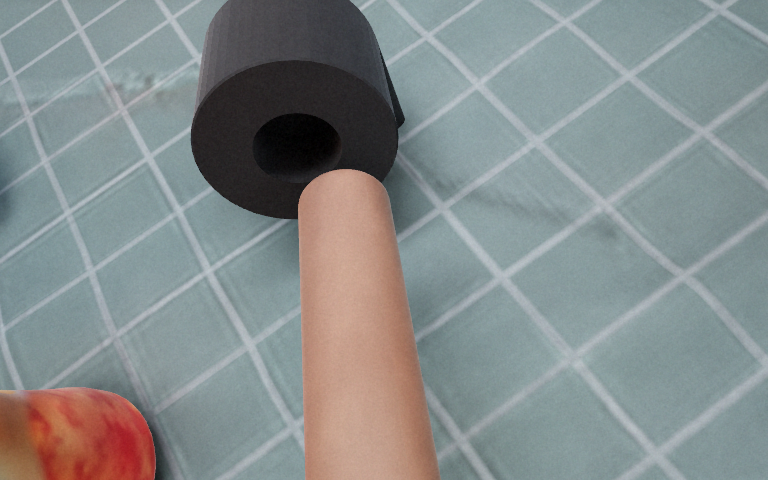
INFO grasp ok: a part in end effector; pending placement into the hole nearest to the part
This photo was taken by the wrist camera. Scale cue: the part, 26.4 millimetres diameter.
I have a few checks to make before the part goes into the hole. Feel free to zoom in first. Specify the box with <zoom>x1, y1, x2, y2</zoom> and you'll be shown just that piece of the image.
<zoom>120, 20, 580, 480</zoom>
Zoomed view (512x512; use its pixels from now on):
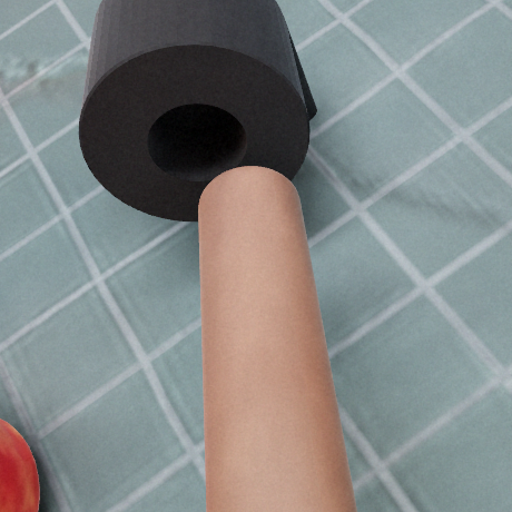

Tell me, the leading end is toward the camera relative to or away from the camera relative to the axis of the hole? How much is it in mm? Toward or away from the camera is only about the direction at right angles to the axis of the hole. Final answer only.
Toward, 0.9 mm

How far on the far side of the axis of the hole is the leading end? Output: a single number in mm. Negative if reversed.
-0.9

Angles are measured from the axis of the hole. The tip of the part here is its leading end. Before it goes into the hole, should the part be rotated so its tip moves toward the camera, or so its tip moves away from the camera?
It should be rotated so its tip moves toward the camera.

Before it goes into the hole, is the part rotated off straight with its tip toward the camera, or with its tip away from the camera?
It's rotated with its tip away from the camera.

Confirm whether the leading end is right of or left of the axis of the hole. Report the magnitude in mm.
Right, 12.6 mm

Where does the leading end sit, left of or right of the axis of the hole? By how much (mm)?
Right, 12.6 mm

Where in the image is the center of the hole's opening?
(197, 144)

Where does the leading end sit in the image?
(248, 199)

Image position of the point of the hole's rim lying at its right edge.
(247, 141)

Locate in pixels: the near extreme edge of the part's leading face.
(247, 162)

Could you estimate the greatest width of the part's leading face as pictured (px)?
94 px

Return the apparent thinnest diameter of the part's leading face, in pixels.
69 px

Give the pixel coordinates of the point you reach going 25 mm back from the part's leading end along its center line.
(256, 270)

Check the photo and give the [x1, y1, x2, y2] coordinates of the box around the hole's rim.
[147, 104, 247, 181]

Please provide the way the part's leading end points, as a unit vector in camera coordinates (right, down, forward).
[-0.12, -0.73, 0.68]

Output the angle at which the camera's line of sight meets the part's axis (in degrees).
43°

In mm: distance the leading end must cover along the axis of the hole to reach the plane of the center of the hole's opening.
24.5 mm

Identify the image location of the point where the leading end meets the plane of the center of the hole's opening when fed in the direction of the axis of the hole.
(241, 139)

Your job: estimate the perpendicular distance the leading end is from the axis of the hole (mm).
12.6 mm
